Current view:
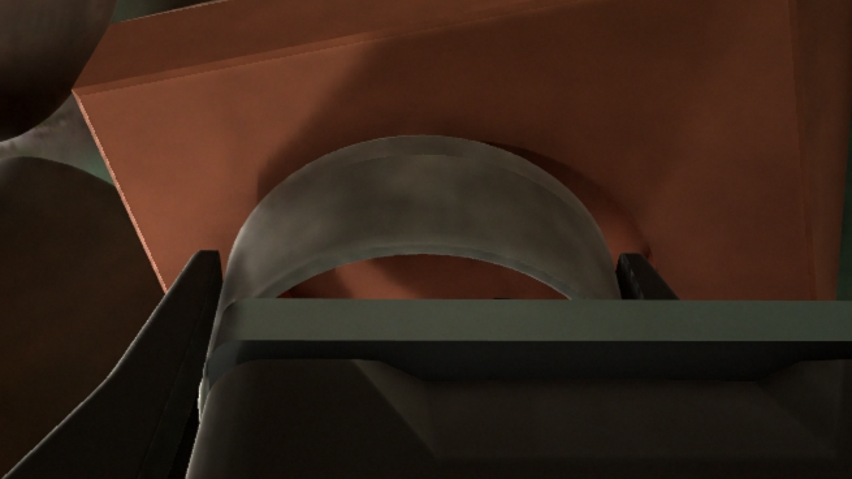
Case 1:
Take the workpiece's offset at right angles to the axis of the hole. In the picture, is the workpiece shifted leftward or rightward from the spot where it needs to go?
It's shifted leftward.
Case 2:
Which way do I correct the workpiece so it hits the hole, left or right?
right
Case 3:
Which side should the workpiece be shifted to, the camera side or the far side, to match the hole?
The far side, 6.1 mm.
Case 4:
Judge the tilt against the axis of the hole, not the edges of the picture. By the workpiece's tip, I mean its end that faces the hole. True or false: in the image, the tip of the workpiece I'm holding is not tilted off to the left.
False
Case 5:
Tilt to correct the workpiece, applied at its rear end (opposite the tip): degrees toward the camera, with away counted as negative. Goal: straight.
-1.6°
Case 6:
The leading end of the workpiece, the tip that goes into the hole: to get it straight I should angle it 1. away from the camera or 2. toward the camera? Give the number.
2
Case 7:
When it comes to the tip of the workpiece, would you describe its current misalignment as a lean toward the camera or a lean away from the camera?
Away
